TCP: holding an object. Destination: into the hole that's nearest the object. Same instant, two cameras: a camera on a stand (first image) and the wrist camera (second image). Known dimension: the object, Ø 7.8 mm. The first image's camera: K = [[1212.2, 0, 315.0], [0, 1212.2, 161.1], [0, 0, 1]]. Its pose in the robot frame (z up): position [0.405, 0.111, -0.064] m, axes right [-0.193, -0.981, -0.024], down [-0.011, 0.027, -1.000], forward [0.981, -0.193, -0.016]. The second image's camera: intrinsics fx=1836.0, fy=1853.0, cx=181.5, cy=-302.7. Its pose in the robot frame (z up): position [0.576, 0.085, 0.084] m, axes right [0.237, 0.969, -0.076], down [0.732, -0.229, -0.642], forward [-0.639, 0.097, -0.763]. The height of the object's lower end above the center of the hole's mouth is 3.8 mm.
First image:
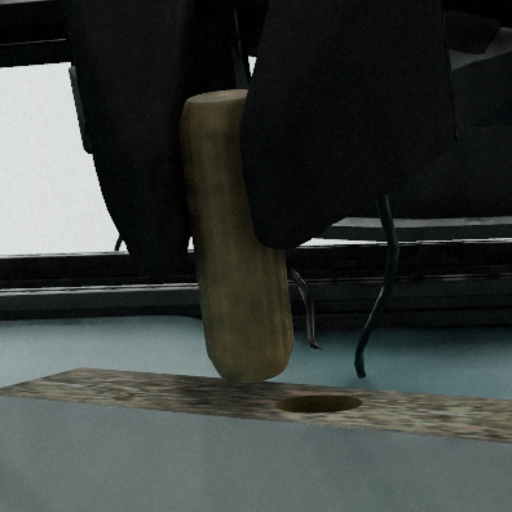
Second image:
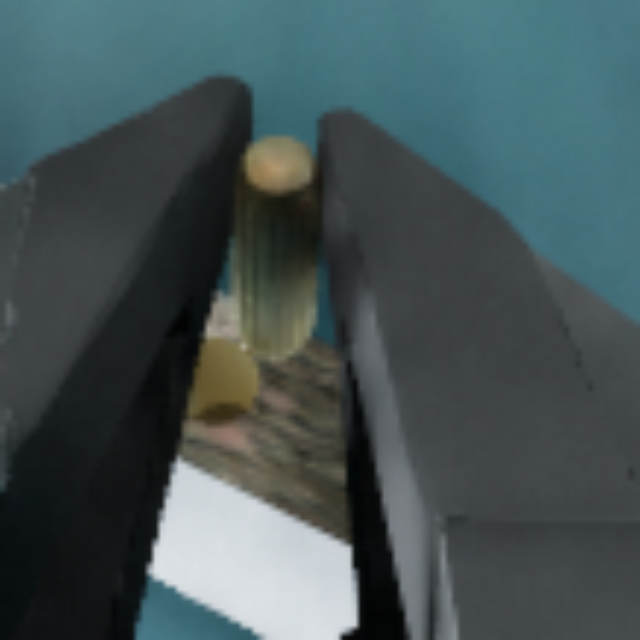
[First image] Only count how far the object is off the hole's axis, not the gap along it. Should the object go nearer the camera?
No

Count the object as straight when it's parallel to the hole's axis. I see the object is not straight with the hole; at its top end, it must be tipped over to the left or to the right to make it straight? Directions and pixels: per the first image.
It must be tipped to the right.

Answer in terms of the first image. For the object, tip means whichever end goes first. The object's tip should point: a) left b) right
a

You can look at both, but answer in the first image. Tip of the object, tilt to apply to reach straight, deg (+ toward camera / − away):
11°

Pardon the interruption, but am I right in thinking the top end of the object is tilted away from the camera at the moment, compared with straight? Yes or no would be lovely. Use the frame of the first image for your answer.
No

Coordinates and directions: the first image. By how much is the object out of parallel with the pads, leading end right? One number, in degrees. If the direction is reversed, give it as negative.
0
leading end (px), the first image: [253, 370]
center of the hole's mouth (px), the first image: [318, 404]
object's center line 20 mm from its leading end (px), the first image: [227, 150]
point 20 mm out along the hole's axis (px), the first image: [313, 185]
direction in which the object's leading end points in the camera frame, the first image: [0.10, 0.97, 0.21]
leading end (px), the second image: [272, 330]
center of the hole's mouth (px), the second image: [216, 381]
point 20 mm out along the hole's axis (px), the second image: [201, 295]
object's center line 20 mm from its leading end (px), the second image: [278, 197]
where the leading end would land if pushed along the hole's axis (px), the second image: [274, 345]
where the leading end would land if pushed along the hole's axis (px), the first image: [254, 413]

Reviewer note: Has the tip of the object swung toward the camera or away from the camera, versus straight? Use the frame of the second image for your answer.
The tip has swung 11° toward the camera.

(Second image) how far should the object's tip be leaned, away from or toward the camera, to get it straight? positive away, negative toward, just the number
+11°

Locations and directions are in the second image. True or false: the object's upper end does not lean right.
false
